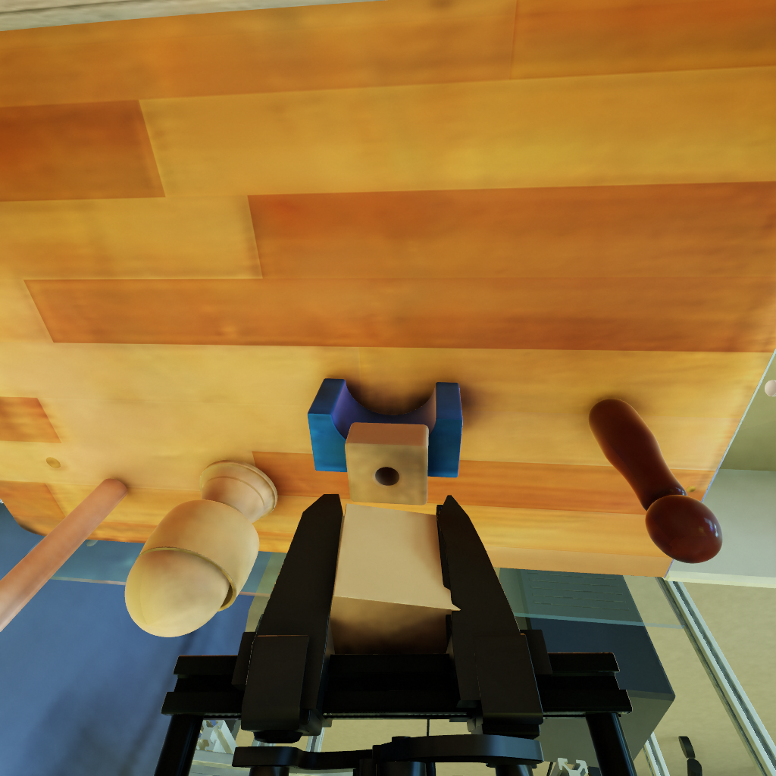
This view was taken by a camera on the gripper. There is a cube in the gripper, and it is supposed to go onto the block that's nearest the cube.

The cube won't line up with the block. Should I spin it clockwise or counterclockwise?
Spin it 11° counterclockwise.

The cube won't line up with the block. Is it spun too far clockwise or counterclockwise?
It's spun 11° too far clockwise.

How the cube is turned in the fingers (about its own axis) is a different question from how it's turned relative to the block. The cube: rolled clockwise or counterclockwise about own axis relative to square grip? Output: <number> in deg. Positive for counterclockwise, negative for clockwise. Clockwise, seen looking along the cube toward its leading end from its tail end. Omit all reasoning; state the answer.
-11

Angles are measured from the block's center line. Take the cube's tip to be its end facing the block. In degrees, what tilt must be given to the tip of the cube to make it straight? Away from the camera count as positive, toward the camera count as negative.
-3°

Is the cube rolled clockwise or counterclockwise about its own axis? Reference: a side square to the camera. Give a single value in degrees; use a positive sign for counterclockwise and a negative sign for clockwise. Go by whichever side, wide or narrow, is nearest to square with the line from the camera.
-9

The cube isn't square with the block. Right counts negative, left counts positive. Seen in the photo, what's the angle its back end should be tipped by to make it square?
5°

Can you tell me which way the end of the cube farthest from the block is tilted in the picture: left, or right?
Right

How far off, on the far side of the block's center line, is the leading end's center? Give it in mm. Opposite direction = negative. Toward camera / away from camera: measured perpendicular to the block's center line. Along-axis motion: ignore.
-2.2

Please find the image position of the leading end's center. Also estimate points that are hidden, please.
[389, 544]

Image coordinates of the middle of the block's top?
[386, 476]

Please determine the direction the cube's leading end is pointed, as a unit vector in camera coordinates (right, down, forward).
[0.01, -0.47, 0.88]

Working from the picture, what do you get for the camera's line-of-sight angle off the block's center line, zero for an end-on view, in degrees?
43°

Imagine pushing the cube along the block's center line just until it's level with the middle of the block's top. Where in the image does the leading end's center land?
[397, 473]

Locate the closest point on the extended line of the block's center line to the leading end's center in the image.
[375, 547]

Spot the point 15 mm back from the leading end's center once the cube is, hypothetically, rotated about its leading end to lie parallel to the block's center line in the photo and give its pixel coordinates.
[383, 590]
